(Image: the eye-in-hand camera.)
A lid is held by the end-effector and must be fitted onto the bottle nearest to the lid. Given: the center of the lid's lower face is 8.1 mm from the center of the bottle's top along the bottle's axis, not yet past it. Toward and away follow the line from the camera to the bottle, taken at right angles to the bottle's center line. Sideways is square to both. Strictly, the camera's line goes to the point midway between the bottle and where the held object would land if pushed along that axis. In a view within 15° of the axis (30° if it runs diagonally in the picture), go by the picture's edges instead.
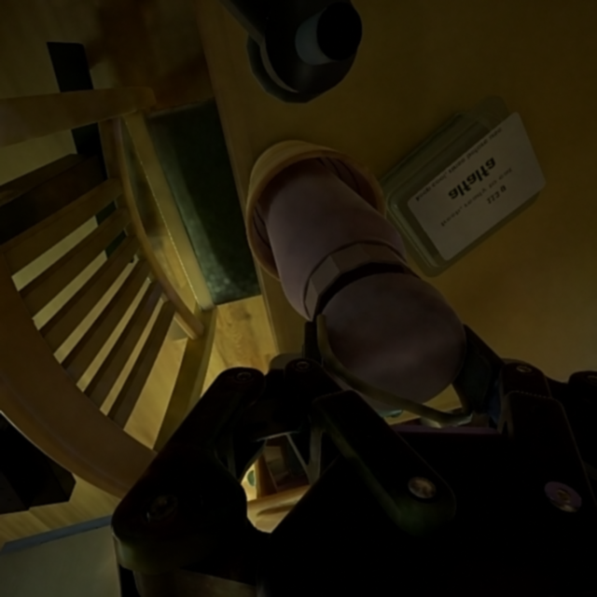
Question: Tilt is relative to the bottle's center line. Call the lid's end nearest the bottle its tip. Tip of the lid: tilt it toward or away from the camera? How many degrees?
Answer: Toward, 9.1°
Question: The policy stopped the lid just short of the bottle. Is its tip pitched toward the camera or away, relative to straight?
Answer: Its tip is pitched away from the camera.
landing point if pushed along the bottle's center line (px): x=377, y=323
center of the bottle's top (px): x=369, y=312
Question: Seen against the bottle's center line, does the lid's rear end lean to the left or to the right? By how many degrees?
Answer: left, 7.5°
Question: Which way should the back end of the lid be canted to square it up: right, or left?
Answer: It should be canted right.
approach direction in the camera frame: [-0.17, -0.51, 0.84]
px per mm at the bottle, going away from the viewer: 1.7
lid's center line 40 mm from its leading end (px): x=405, y=397
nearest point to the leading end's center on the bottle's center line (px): x=376, y=322
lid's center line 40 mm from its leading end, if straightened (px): x=425, y=401
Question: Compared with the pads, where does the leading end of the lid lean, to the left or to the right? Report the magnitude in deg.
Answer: left, 0.1°
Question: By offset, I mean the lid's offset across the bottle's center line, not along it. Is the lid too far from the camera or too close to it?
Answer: Too far from the camera, by 7.9 mm.
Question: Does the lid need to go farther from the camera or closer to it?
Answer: Closer to the camera, by 7.9 mm.
